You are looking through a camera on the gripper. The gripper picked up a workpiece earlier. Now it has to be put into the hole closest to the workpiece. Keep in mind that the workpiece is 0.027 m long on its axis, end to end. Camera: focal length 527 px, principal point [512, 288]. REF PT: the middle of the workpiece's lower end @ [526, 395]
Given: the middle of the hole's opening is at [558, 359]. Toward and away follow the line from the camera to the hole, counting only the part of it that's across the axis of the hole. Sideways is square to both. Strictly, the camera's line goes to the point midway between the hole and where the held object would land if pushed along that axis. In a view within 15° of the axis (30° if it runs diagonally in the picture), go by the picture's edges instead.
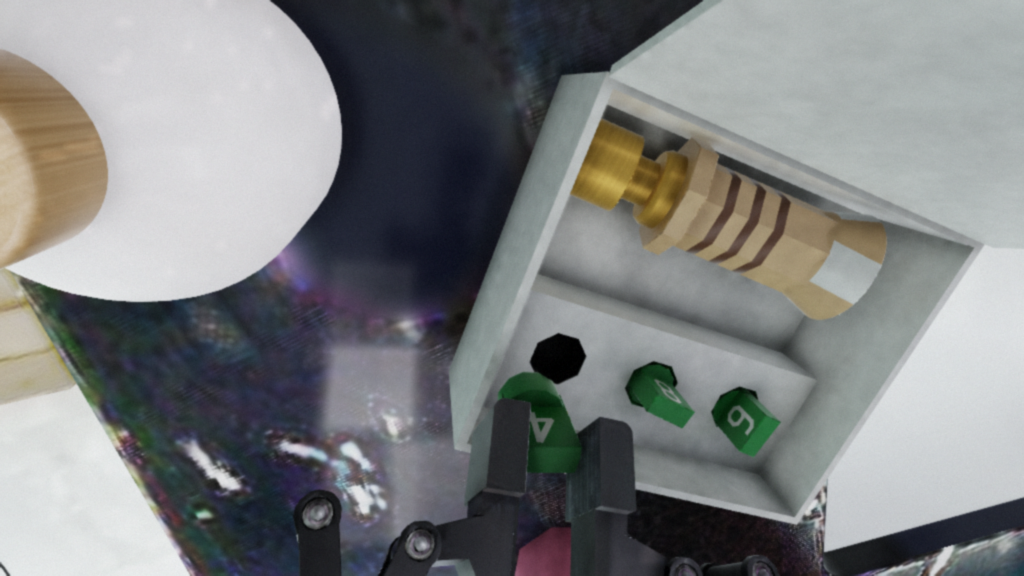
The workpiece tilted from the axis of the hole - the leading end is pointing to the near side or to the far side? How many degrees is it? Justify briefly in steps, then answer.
If it were straight, the workpiece would be seen about 34° from end-on
It's seen about 32° from end-on
Its tail end leans 34 - 32 = 2° to the near side, so its leading end points to the far side
Answer: far side, 2°
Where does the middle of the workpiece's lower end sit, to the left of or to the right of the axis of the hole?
left
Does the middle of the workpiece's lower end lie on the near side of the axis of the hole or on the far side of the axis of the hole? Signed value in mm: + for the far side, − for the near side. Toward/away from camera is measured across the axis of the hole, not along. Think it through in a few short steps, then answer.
Leading end at [526, 395], hole at [558, 359]
Gap along the axis ≈ 31.6 mm
Pushed straight in, it lands at [509, 341]
Its miss has a component of 34.1 px to the near side
Scale that way ≈ 2.69 px/mm
Offset = 34.1 / 2.69 = 12.7 mm
Answer: -12.7
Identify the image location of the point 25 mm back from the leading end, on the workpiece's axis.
[543, 454]
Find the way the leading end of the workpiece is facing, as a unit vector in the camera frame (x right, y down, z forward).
[-0.13, -0.33, 0.93]
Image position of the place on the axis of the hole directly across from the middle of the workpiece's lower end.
[584, 414]
